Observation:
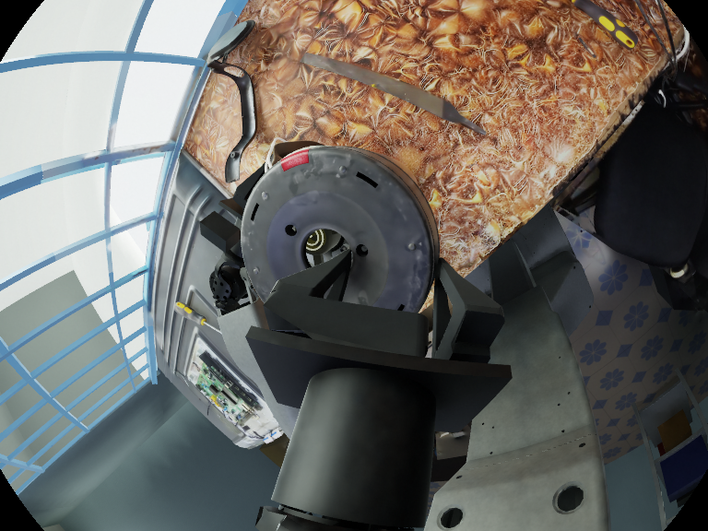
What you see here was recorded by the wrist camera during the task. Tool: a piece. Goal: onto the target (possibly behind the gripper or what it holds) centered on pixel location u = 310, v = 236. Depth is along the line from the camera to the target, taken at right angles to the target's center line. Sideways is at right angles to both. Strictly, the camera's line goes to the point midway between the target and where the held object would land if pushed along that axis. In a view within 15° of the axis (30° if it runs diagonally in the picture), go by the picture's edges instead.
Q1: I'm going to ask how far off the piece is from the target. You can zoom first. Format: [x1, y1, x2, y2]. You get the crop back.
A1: [200, 110, 480, 390]
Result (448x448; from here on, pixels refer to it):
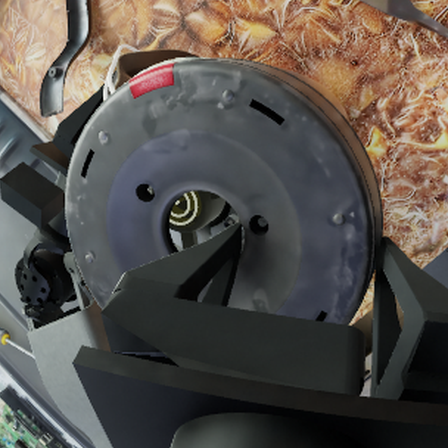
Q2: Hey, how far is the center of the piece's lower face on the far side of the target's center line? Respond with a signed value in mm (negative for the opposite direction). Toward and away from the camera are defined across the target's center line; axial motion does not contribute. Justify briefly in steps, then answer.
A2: Leading end at (221, 219), target at (176, 202)
Gap along the axis ≈ 10.2 mm
Pushed straight on, it lands at (229, 213)
Its miss has a component of 38.3 px nearer to the camera
Scale that way ≈ 1.61 px/mm
Offset = 38.3 / 1.61 = 23.8 mm
Answer: -23.8
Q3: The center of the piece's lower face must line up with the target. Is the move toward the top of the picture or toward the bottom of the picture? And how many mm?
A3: Up, 19.9 mm
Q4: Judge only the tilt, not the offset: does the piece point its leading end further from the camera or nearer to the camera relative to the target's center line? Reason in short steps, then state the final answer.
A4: If it were straight, the piece would be seen about 32° from end-on
It's seen about 28° from end-on
Its back end leans 32 - 28 = 4° nearer to the camera, so its leading end points further from the camera
Answer: Further
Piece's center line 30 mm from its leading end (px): (194, 239)
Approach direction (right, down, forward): [0.38, -0.38, 0.84]
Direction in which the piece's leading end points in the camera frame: [0.33, -0.34, 0.88]
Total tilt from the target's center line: 4°
